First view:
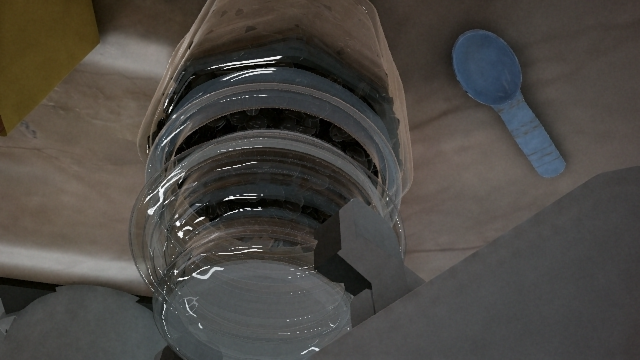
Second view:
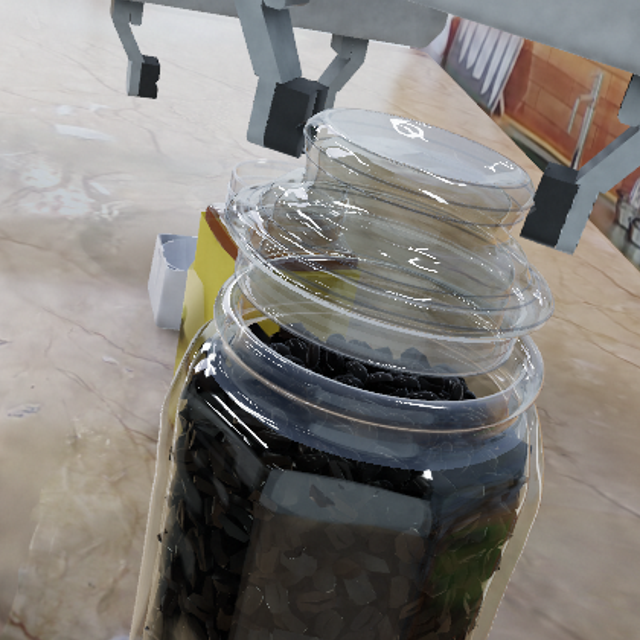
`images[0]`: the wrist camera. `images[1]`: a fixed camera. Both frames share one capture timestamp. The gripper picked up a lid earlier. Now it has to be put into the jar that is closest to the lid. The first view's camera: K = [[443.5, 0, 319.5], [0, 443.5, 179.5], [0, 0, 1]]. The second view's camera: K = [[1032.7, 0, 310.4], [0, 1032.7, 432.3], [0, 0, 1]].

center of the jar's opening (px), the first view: (274, 207)
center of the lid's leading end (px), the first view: (273, 223)
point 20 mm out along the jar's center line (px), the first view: (271, 246)
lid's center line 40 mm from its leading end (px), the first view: (262, 308)
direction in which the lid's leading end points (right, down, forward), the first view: [-0.01, -0.56, 0.83]
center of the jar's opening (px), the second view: (383, 322)
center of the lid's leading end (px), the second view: (372, 308)
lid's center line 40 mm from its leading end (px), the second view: (417, 172)
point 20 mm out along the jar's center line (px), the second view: (400, 257)
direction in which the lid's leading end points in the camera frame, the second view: [-0.26, 0.84, 0.47]
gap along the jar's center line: 4.3 mm
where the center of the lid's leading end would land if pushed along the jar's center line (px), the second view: (369, 321)
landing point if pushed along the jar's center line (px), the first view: (274, 215)

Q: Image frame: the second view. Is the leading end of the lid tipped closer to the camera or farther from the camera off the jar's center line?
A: closer

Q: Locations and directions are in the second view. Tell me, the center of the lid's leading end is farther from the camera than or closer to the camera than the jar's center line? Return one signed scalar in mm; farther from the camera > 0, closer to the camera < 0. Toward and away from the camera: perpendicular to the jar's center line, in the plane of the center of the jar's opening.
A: -2.1

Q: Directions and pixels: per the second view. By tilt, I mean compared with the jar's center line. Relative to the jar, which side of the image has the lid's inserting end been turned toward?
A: Left

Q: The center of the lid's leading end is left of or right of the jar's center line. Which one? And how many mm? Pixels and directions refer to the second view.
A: left, 3.9 mm

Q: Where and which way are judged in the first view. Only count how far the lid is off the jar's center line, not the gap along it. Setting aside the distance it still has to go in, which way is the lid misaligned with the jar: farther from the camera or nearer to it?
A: Farther

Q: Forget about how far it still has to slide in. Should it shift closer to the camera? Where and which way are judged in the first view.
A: Yes
